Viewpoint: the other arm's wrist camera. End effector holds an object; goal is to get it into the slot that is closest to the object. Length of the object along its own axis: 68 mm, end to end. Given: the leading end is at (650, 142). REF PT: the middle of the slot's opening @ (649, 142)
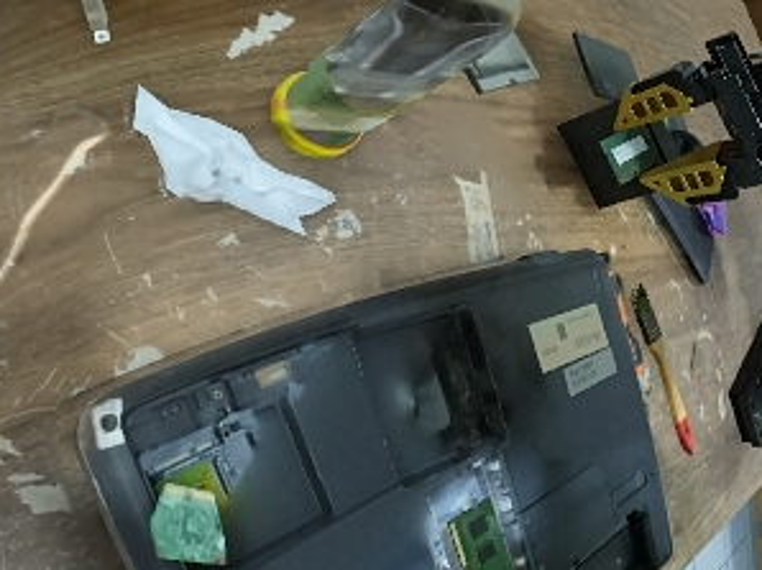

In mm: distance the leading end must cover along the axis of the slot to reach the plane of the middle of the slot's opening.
Can't tell exactly from this far: about 0 to 34 mm. A closer look would help.

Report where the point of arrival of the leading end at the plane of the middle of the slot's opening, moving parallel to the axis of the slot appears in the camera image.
(651, 141)

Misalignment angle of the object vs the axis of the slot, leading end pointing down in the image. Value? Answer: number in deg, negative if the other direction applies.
-2
